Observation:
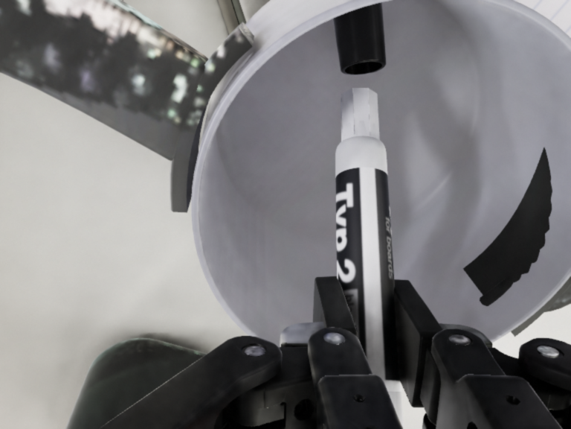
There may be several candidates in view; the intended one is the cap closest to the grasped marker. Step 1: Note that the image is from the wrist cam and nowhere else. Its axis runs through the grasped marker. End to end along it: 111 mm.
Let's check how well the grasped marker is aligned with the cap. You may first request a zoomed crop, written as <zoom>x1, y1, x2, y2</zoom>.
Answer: <zoom>290, 10, 500, 220</zoom>
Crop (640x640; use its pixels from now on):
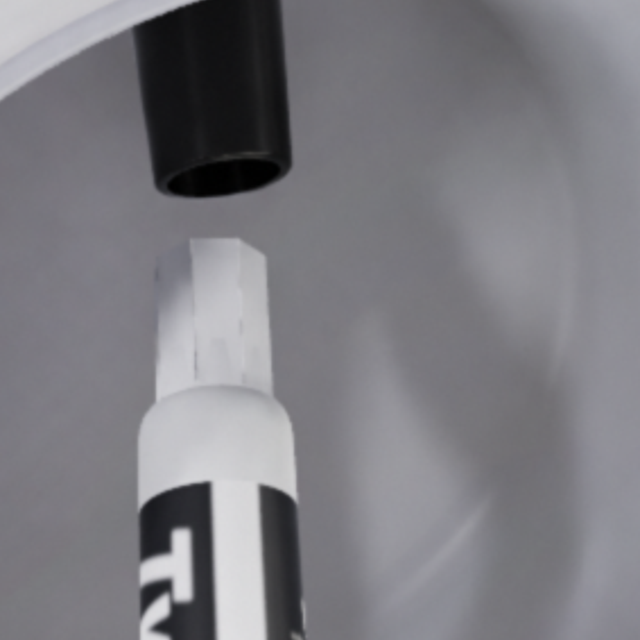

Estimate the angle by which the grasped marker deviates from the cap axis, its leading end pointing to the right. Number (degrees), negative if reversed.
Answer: 3

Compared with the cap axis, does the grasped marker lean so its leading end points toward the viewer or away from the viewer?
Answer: away

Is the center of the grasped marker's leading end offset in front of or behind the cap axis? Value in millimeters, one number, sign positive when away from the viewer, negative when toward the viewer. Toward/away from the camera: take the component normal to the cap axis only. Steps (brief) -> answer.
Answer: Leading end at (208, 268), cap at (223, 178)
Gap along the axis ≈ 11.3 mm
Pushed straight in, it lands at (198, 171)
Its miss has a component of 10.9 px toward the viewer
Scale that way ≈ 2.69 px/mm
Offset = 10.9 / 2.69 = 4.1 mm
So: -4.1
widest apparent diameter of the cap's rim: 115 px
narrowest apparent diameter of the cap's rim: 35 px
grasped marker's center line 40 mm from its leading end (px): (221, 597)
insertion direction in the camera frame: [-0.10, -0.99, 0.05]
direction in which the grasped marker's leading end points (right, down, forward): [0.01, -0.94, 0.34]
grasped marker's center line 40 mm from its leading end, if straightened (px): (247, 617)
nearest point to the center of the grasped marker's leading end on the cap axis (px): (233, 273)
